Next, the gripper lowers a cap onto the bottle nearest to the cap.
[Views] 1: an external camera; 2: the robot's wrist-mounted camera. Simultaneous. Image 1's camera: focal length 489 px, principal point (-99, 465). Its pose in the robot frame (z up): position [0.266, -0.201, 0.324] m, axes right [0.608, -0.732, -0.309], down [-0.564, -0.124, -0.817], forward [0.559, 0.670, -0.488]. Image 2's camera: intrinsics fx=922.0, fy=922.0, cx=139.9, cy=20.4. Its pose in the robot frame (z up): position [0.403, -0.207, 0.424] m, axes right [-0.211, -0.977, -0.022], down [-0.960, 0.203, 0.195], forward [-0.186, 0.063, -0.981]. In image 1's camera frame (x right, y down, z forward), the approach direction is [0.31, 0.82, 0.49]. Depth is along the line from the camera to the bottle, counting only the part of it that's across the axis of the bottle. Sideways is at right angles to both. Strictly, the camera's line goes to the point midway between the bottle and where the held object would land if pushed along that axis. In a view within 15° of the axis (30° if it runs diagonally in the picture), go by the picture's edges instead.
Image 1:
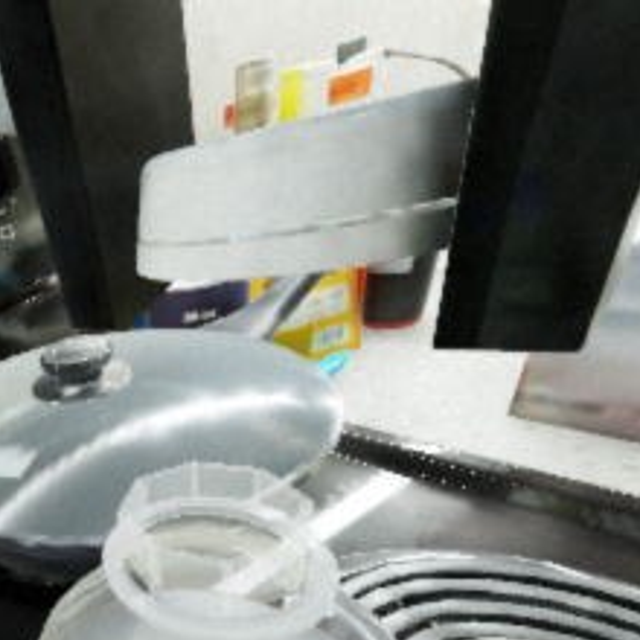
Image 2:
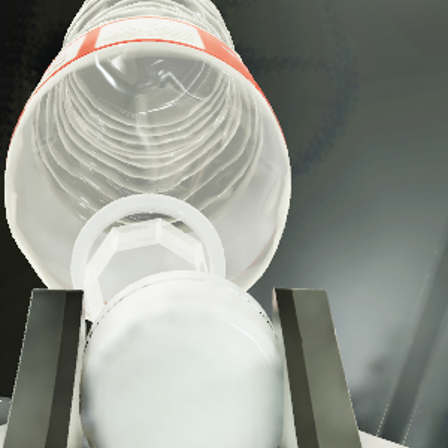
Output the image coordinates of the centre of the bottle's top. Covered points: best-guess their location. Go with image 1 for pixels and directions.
(209, 507)

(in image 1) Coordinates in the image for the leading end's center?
(290, 251)

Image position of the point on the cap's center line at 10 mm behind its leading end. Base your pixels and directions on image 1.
(303, 138)

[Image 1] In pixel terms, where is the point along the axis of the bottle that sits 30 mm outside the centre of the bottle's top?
(209, 290)

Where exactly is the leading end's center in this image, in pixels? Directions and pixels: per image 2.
(181, 366)

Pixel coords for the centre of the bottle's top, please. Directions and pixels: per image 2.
(149, 296)

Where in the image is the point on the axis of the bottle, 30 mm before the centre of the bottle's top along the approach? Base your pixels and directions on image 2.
(146, 398)

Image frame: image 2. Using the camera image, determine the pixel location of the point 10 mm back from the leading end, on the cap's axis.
(182, 398)

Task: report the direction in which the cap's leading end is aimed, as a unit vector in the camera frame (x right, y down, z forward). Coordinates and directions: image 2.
[0.04, -0.05, 1.00]

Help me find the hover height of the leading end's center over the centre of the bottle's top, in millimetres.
32

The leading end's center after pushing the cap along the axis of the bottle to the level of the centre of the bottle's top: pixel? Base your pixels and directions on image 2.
(177, 264)

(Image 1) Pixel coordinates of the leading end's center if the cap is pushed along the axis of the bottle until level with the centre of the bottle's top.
(271, 493)

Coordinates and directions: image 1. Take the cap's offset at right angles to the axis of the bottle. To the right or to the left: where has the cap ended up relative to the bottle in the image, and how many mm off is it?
To the right, 7 mm

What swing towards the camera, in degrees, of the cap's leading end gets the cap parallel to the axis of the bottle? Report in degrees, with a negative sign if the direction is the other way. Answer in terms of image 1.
-8.0

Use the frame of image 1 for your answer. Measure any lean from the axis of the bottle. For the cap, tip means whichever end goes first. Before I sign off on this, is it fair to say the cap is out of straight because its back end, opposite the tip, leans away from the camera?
Yes

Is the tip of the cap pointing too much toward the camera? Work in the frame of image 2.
No

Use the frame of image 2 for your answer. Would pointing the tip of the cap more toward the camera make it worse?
No
